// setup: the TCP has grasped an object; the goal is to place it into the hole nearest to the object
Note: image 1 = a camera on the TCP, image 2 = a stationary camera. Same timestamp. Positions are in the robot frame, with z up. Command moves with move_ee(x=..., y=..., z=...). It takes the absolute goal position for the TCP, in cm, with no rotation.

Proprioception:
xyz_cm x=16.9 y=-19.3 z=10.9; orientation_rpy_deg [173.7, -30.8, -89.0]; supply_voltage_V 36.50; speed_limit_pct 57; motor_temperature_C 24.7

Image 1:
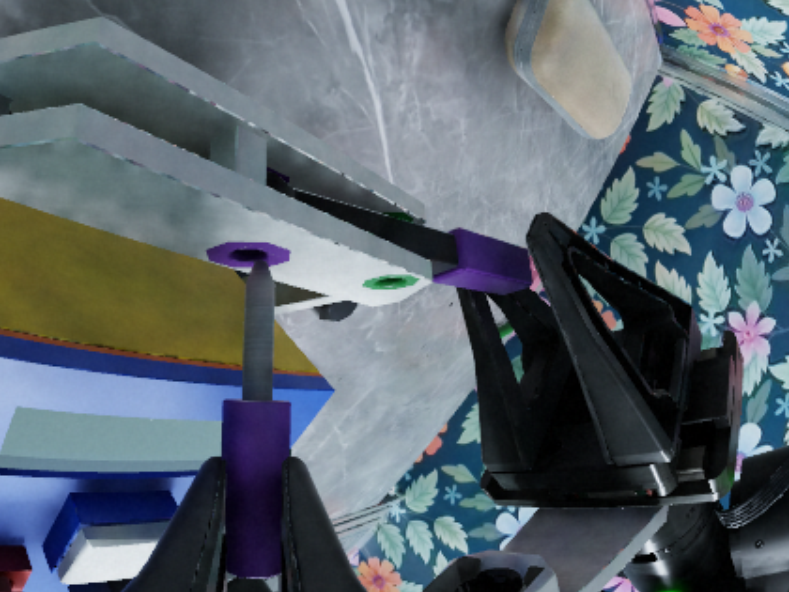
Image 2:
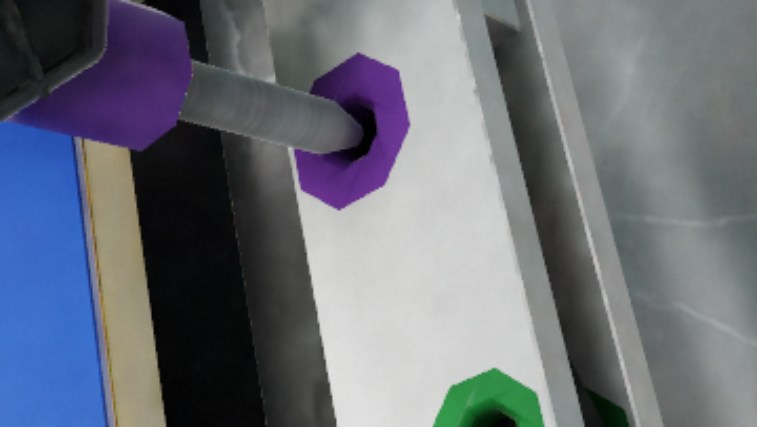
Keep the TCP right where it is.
move_ee(x=16.9, y=-19.3, z=10.9)
